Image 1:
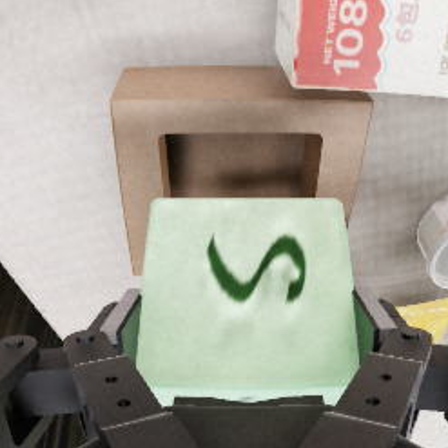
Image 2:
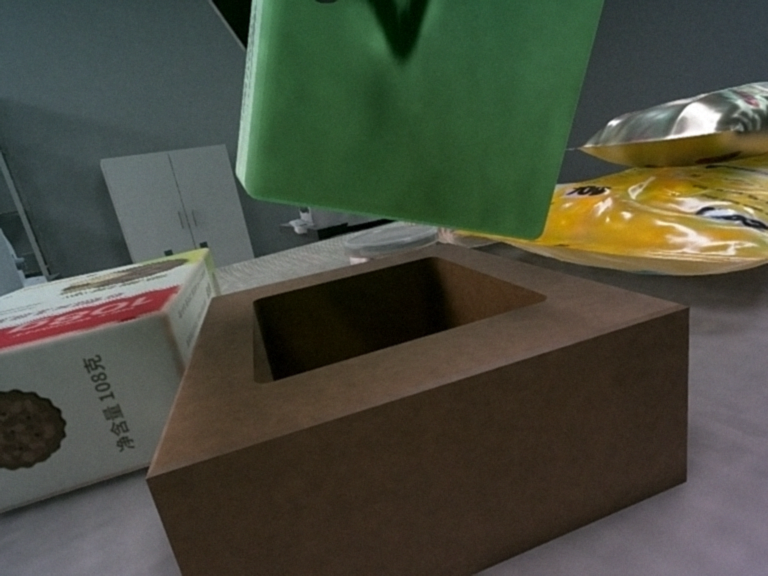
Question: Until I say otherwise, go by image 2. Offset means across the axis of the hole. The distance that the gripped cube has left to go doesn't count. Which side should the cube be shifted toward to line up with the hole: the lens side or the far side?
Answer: the lens side
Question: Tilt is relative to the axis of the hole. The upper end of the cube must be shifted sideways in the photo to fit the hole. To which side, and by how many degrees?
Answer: Left, 20.0°
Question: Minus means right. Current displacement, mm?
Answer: -2.8 mm
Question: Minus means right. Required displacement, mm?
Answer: 2.8 mm
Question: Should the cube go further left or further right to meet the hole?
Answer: left
